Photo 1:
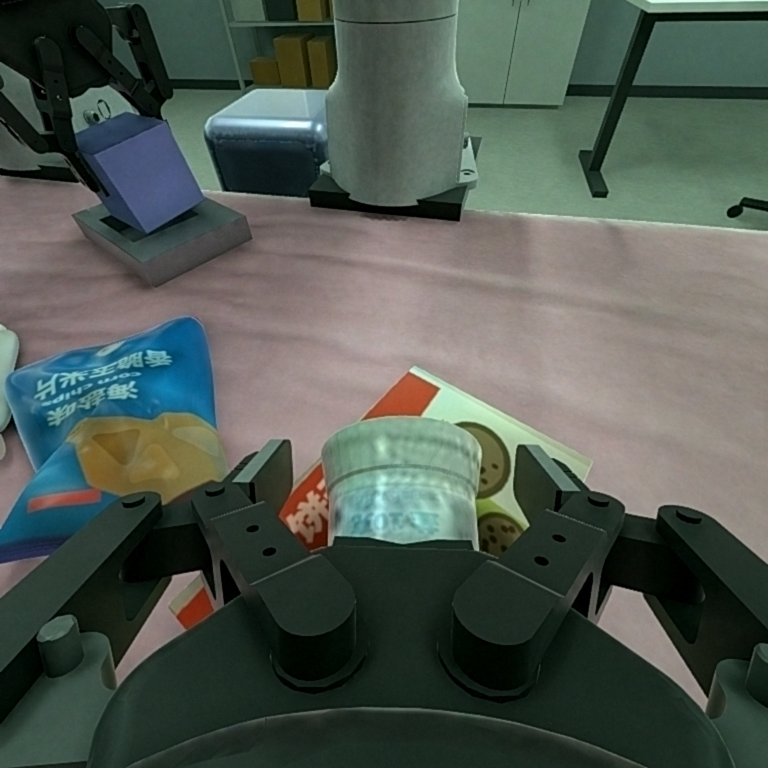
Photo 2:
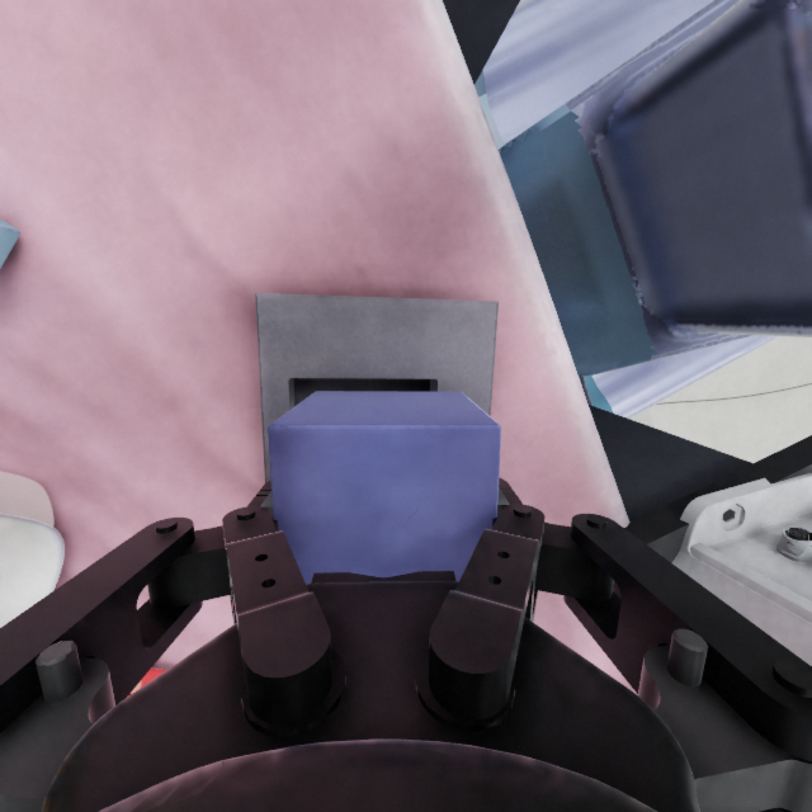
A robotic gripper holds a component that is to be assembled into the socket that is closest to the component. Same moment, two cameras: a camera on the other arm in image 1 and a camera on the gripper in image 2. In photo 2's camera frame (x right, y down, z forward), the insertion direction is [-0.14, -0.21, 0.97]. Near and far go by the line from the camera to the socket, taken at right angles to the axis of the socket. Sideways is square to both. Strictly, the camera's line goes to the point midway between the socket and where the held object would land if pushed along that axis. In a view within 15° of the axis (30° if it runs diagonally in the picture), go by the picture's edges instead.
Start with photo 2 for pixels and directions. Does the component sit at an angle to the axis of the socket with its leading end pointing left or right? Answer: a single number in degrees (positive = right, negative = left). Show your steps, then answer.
Leading end at (388, 466)
50 mm back along its center line: (387, 514)
If it were straight, that would be at (403, 519)
The difference has a component of 15.3 px left
At about 2.92 px/mm, that's 15.3 / 2.92 = 5.2 mm
Its rear end leans asin(5.2 / 50) = 6° that way, so its leading end points right
So: 6
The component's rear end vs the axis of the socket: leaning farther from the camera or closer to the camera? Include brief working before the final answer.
If it were straight, the component would be seen about 22° from end-on
It's seen about 19° from end-on
Its rear end leans 22 - 19 = 3° closer to the camera, so its leading end points farther from the camera
So: closer
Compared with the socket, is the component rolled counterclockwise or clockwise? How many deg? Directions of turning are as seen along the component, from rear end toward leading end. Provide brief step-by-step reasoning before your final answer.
Across its leading end, its midline runs from (316, 466) to (460, 466)
Matched to the socket, that would run from (316, 465) to (460, 467)
So it's rolled about 1° counterclockwise
So: counterclockwise, 1°
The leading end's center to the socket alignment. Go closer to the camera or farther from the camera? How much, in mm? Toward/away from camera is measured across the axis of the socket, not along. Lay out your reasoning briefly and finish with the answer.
Photo 2: leading end at (388, 466), socket at (364, 454)
Photo 1: leading end at (158, 207), socket at (149, 217)
Let g be the gap along the axis, d the offset away from photo 2's camera, and s the offset to the right in photo 2
s ≈ 9.9 mm
In photo 2 it looks 7.3 mm out along the axis: 0.33 g + 0.94 d - 0.07 s = 7.3
In photo 1 it looks 5.6 mm out along the axis: 0.93 g - 0.32 d + 0.18 s = 5.6
Solving: g = 6.3 mm, d = 6.3 mm
So: closer, 6.3 mm
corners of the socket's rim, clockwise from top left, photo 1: (98, 219), (162, 195), (199, 214), (133, 242)
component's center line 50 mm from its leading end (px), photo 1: (124, 153)
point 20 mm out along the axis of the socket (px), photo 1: (138, 196)
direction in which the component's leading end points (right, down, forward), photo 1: [0.13, 0.59, 0.79]
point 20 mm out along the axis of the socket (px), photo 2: (366, 469)
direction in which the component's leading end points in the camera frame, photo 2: [-0.03, -0.18, 0.98]
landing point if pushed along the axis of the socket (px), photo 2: (387, 461)
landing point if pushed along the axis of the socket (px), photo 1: (161, 214)
